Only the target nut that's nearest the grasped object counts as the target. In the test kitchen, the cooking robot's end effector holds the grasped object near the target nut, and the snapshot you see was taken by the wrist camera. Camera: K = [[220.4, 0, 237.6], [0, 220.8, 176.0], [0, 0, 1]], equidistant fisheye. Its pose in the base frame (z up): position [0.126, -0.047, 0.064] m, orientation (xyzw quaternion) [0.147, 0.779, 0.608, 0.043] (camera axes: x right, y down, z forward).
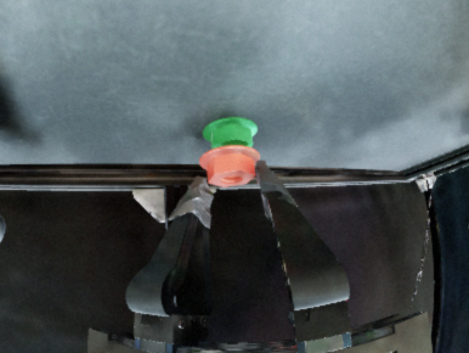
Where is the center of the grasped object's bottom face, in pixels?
(229, 158)

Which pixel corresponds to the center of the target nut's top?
(232, 149)

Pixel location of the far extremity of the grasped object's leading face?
(230, 169)

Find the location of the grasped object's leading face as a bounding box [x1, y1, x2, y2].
[199, 144, 259, 170]

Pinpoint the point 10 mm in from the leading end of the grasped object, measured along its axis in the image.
(231, 175)

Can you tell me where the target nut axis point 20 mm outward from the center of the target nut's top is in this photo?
(235, 181)

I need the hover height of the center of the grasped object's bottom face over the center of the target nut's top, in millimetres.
8.3

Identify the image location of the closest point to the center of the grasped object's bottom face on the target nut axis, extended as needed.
(233, 162)

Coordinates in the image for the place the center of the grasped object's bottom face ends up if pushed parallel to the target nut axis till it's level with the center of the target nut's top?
(228, 145)

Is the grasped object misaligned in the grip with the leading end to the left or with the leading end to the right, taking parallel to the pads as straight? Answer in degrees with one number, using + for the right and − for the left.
0

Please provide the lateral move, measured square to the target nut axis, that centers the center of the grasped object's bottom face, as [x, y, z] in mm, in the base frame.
[-0.2, 6.8, 0.0]

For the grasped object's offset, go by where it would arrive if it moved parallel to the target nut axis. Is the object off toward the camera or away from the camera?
toward the camera

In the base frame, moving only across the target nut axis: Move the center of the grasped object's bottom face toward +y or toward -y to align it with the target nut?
+y

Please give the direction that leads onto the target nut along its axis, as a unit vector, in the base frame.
[0.00, 0.00, -1.00]

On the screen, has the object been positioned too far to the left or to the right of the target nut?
It has been positioned too far to the left.

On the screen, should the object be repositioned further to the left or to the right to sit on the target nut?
It should be repositioned further to the right.

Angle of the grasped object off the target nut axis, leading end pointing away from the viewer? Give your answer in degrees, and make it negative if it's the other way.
5

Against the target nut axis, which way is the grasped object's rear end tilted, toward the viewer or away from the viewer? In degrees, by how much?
5° toward
